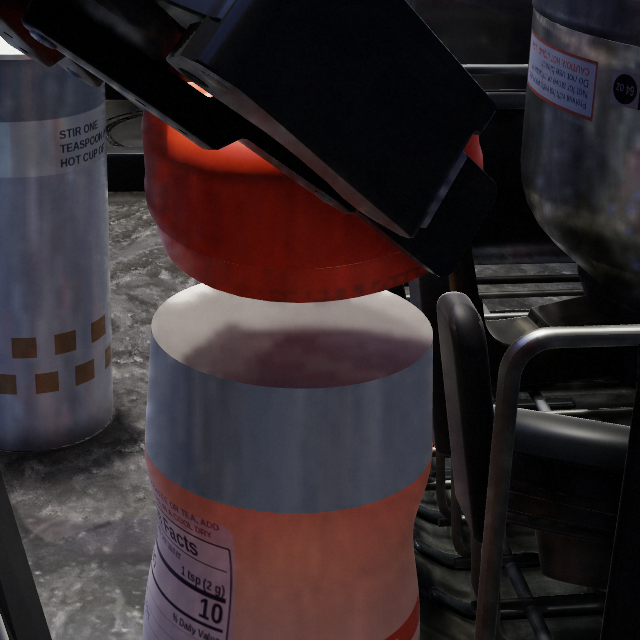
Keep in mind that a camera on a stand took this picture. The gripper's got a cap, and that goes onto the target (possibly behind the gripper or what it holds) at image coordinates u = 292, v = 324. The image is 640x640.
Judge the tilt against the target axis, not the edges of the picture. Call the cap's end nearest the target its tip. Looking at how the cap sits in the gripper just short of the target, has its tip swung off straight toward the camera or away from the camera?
Its tip has swung 11.0° away from the camera.

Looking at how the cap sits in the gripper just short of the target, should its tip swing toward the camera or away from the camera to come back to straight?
Its tip should swing 11.0° toward the camera.

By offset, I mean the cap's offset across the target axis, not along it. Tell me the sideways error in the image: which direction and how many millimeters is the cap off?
Right, 4.7 mm

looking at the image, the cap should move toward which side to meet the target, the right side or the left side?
the left side

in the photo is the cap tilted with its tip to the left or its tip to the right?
right

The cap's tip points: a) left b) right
b

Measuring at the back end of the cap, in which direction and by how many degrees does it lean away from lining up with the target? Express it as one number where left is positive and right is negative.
+6.2°
